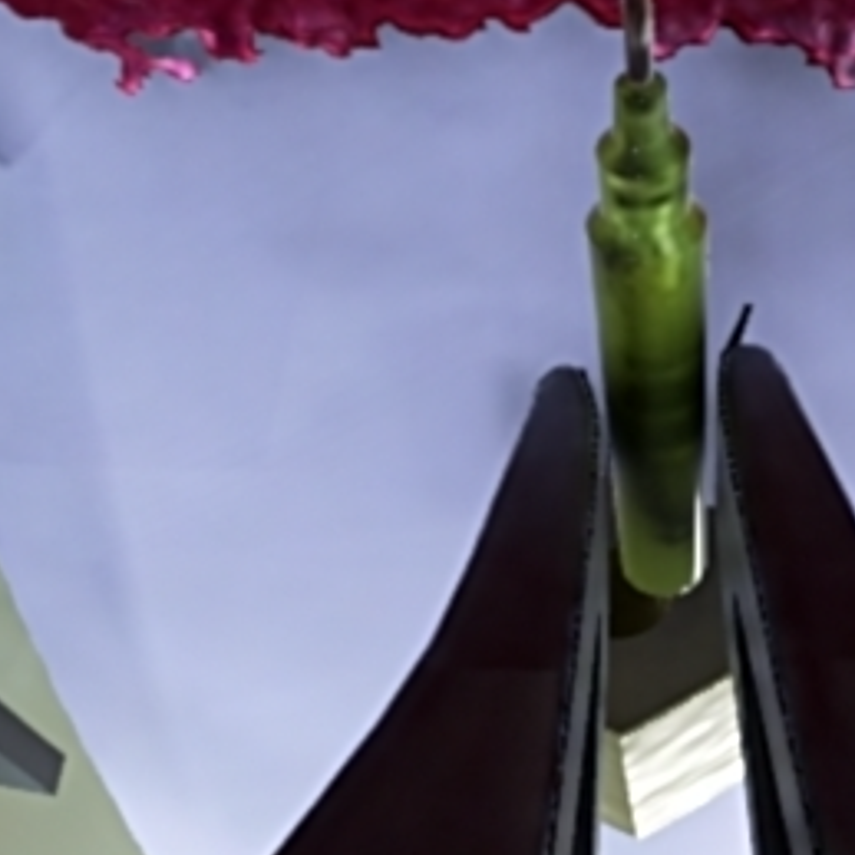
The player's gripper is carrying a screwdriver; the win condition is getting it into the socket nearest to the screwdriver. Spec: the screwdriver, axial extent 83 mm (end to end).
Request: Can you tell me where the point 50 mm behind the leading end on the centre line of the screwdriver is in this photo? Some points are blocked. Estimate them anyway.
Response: (645, 192)
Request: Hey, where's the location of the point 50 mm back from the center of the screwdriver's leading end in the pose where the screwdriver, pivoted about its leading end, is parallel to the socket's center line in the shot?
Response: (641, 219)
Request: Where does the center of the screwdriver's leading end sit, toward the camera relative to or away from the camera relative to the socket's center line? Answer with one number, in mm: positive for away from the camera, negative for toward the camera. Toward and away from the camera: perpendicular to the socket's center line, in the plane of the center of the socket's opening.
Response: -4.0
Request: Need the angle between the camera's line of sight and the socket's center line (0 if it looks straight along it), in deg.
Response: 27 deg
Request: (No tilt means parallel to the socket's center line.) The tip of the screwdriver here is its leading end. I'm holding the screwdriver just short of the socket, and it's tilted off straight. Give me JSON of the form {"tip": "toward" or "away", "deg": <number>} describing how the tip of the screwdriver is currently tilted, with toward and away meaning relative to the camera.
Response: {"tip": "toward", "deg": 3}
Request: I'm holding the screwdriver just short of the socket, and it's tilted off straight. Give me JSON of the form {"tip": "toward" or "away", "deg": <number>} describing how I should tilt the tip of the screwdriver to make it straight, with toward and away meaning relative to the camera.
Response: {"tip": "away", "deg": 3}
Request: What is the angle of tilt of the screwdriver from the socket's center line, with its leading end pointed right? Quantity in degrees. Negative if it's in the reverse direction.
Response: -1
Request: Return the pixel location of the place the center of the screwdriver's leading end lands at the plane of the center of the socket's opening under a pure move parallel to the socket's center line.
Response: (667, 621)
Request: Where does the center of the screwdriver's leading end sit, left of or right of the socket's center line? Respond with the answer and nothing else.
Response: right
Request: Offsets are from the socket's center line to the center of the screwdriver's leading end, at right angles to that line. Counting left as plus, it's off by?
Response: -5.1 mm
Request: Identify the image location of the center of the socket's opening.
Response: (617, 593)
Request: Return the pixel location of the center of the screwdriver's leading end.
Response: (664, 564)
